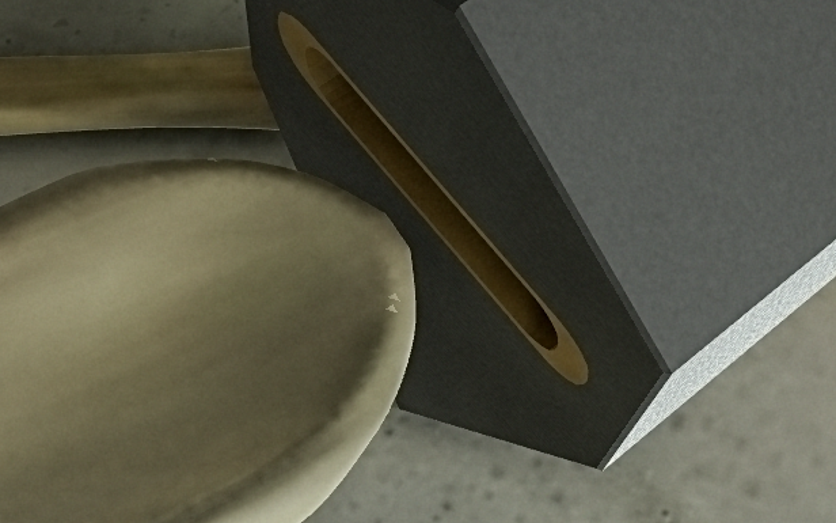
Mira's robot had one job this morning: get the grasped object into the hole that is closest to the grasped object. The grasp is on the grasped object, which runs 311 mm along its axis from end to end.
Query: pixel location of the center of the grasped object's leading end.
x=397, y=236
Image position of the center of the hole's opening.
x=428, y=197
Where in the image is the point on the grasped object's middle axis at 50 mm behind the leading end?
x=52, y=413
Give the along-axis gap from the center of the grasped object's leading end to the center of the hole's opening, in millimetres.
6.5 mm
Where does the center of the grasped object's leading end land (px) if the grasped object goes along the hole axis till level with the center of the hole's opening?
x=434, y=210
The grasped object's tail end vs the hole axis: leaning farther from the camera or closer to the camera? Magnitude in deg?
closer, 5°
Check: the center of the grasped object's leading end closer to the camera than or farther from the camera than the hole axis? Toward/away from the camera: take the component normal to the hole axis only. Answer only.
farther
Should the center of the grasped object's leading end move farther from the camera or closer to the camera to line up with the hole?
closer
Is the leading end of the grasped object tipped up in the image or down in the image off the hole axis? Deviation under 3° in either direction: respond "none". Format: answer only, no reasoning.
down
